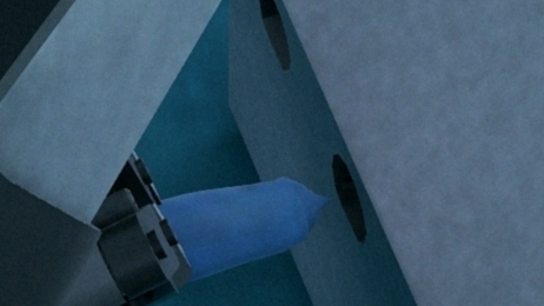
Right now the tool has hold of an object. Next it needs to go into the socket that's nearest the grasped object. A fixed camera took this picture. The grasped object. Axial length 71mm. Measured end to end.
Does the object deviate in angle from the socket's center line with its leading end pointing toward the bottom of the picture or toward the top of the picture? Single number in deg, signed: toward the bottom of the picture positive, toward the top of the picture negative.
2
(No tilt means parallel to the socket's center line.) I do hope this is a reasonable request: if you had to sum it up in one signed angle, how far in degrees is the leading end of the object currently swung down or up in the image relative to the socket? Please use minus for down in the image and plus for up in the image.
-2°
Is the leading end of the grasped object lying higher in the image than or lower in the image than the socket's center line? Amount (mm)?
1.0 mm higher
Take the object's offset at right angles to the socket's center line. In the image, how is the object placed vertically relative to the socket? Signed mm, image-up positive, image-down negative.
+1.0 mm
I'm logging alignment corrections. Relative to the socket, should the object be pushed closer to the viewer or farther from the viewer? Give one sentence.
It should be pushed farther from the viewer.
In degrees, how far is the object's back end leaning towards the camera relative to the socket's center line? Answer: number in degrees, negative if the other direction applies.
2
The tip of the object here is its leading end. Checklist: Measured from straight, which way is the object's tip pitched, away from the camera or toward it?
The tip is pitched 2° away from the camera.
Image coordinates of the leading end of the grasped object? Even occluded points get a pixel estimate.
(334, 198)
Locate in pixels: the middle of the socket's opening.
(349, 199)
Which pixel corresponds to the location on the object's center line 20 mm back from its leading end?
(238, 224)
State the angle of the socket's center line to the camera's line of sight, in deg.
78
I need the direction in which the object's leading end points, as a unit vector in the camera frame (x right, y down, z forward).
[0.93, -0.25, 0.25]
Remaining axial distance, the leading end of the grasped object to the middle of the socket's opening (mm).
3.5 mm
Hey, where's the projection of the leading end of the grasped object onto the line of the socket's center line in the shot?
(332, 204)
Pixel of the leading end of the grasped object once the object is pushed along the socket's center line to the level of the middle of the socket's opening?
(350, 193)
